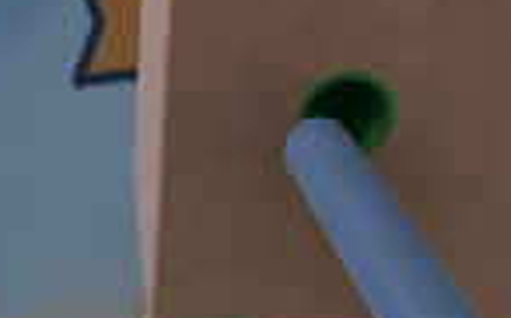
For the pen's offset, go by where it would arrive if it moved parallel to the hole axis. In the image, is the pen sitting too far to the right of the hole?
No
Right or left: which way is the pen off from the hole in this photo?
It's off to the left.
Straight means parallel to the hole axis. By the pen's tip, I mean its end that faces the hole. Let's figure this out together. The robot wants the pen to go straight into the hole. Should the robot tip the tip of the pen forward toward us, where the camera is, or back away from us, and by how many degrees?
Back away from us, 18 degrees.
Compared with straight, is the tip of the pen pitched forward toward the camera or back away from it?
The tip is pitched forward toward the camera.
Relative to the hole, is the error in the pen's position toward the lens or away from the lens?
Toward the lens
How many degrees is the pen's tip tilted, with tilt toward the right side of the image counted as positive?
-11°
